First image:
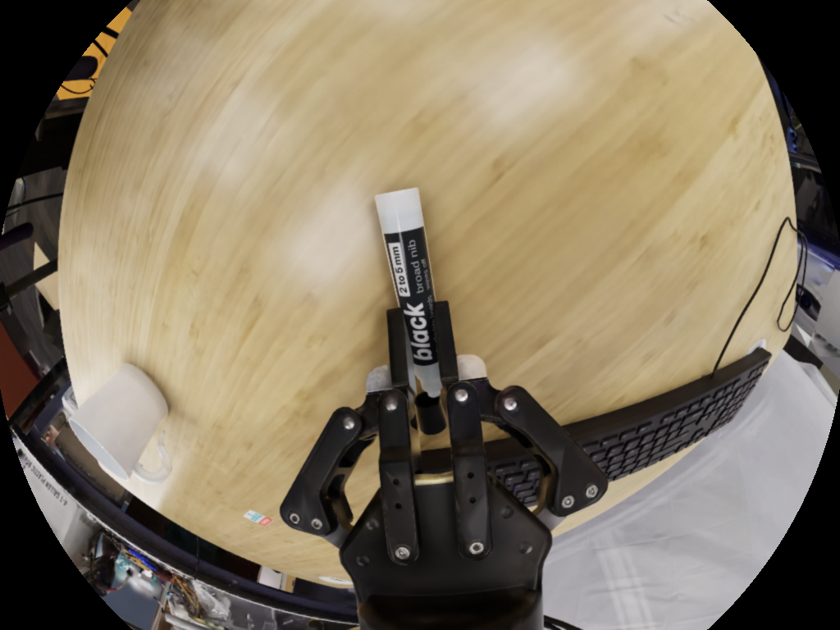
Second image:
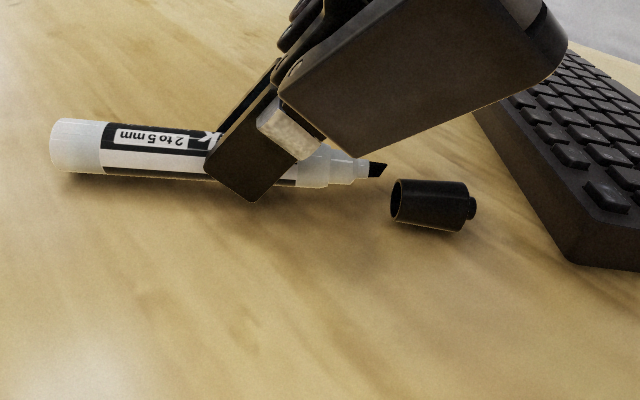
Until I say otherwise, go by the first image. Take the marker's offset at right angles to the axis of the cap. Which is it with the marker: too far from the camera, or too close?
Too close to the camera, 10 mm.

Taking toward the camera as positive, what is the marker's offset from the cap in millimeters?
10 mm

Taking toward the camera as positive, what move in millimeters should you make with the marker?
-10 mm

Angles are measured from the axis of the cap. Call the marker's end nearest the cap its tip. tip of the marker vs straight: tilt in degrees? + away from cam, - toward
-3°

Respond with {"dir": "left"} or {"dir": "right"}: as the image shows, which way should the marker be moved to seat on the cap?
{"dir": "left"}

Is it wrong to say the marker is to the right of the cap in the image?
No

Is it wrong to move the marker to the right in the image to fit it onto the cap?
Yes
